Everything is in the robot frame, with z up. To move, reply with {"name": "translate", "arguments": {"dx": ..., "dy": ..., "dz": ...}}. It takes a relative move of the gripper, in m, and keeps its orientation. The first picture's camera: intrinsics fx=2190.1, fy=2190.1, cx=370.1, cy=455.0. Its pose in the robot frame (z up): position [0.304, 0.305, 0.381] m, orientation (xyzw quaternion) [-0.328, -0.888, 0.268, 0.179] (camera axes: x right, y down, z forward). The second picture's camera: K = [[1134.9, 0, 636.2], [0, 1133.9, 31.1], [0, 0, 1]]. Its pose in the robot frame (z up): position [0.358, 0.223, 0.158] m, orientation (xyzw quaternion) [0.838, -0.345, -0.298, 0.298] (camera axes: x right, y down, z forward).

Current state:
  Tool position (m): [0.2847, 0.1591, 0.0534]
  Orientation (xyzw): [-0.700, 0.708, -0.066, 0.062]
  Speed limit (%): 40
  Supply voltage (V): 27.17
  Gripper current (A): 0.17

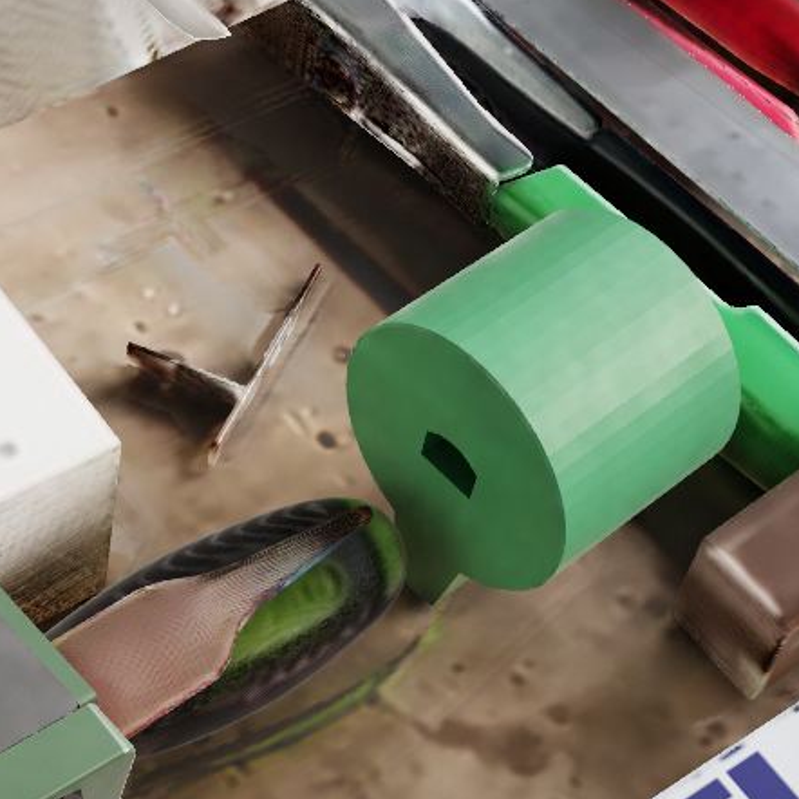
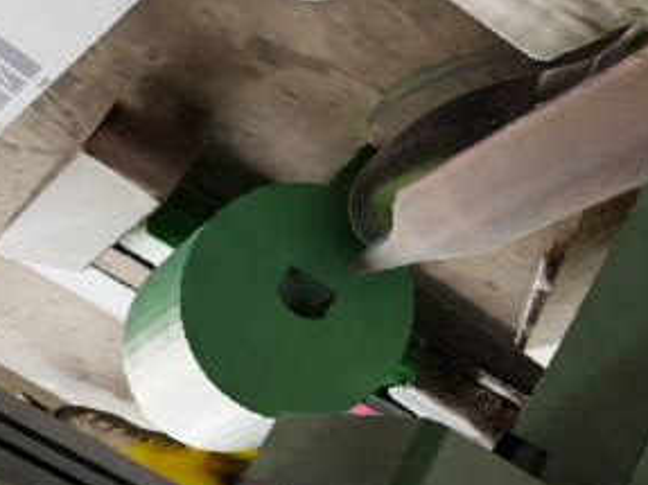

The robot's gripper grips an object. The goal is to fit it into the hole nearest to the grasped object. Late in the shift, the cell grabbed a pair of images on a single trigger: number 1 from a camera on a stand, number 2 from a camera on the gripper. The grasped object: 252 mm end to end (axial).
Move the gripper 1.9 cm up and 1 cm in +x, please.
{"name": "translate", "arguments": {"dx": 0.0100, "dy": 0.0000, "dz": 0.0190}}
